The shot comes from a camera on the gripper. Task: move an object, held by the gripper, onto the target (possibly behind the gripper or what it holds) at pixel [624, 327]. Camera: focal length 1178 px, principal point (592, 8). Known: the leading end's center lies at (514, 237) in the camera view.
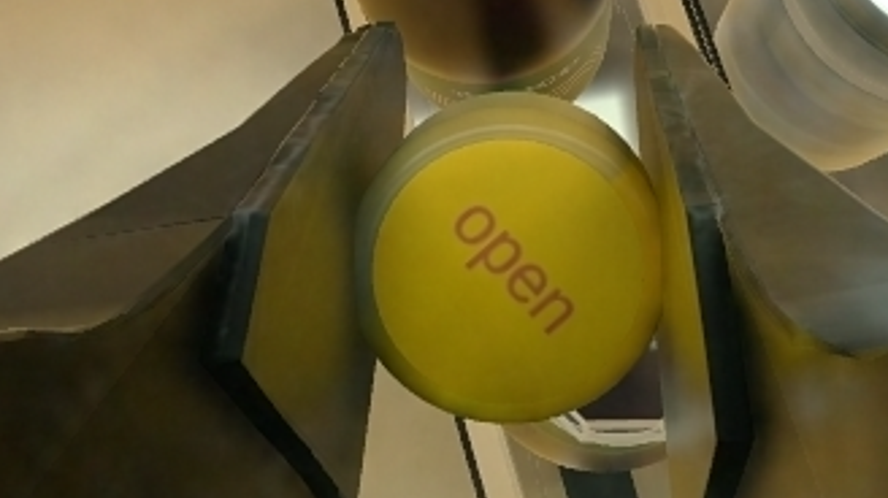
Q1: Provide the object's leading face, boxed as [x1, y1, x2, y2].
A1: [365, 90, 662, 381]
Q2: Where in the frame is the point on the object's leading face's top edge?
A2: (514, 89)
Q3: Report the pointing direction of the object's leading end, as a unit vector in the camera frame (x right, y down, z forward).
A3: [-0.02, -0.08, 1.00]
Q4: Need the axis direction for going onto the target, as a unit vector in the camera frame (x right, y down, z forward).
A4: [-0.01, 0.24, 0.97]
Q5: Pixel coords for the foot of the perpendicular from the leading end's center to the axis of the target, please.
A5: (628, 329)
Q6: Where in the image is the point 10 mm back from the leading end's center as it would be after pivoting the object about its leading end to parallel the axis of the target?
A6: (508, 232)
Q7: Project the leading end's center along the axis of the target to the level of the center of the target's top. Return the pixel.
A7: (518, 241)
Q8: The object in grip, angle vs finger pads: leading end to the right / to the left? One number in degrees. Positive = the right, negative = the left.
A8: 0
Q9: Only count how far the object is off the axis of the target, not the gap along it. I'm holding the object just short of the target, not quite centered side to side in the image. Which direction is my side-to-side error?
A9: Leftward.
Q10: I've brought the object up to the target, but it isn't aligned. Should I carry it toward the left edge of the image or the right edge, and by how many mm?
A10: The right edge, 12.5 mm
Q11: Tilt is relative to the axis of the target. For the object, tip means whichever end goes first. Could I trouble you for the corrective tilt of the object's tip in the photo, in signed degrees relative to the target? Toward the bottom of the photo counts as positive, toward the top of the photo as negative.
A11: +18°
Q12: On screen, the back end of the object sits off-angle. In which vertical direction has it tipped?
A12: Down
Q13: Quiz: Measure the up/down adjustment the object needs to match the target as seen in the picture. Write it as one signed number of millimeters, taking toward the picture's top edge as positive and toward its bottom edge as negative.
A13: -9.8 mm
